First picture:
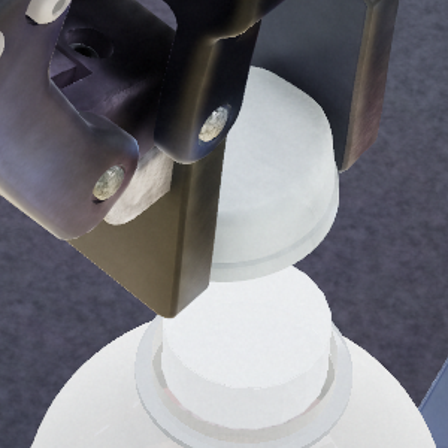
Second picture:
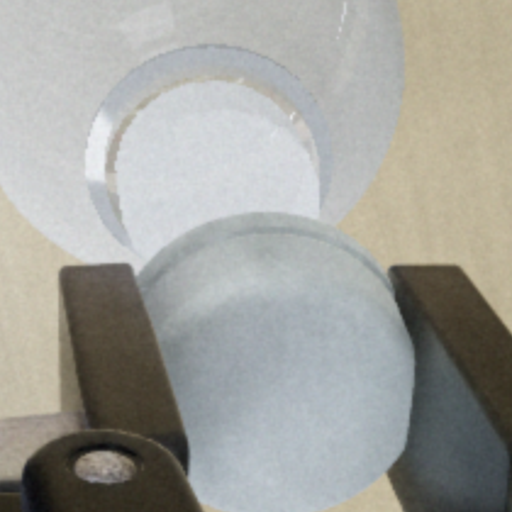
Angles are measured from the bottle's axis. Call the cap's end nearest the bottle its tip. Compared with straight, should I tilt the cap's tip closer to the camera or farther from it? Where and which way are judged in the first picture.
Farther from the camera.
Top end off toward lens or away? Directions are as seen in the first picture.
away
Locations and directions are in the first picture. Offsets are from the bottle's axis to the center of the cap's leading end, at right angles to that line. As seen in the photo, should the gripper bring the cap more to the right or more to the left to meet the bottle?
It should bring it more to the right.
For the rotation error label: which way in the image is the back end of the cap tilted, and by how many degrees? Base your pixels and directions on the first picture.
Left, 5°
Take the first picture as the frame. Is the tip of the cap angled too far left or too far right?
Too far right
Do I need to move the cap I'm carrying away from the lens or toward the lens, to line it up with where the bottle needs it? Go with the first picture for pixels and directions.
I need to move it toward the lens.
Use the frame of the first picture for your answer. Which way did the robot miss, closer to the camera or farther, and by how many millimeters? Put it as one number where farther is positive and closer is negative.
+1.7 mm
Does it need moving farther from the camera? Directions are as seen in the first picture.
No.
